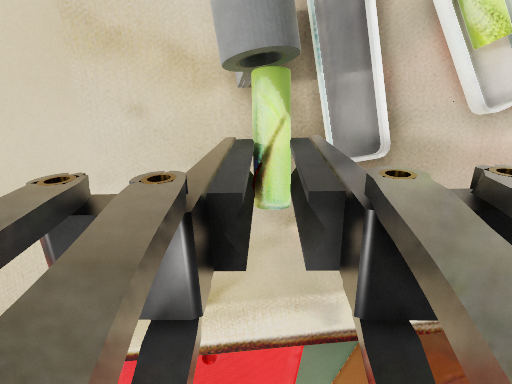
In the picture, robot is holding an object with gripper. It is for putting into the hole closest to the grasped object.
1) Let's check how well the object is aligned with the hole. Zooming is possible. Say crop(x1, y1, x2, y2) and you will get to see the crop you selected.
crop(130, 20, 350, 240)
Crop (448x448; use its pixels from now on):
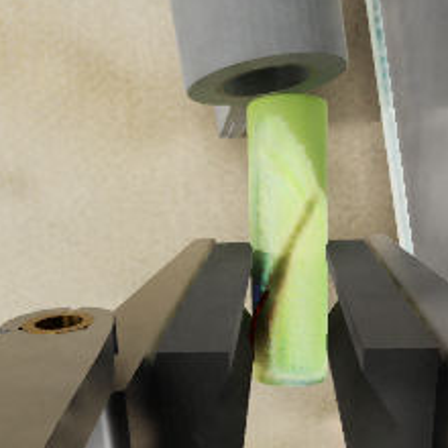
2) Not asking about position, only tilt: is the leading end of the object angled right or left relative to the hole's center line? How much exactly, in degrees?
8 degrees right
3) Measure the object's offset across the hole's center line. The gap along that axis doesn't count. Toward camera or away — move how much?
4.8 mm toward the camera.
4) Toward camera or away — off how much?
4.8 mm away from the camera.
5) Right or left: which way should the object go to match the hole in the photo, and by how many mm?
Left, 3.0 mm
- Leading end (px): (287, 102)
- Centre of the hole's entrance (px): (266, 81)
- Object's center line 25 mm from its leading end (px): (288, 240)
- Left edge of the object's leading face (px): (247, 104)
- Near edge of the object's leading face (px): (286, 92)
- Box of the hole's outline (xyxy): [222, 66, 311, 95]
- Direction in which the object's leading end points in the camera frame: [-0.02, -0.99, -0.15]
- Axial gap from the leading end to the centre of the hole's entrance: 3.0 mm
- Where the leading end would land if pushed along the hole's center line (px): (284, 85)
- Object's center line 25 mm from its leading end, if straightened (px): (307, 238)
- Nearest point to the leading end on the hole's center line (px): (269, 99)
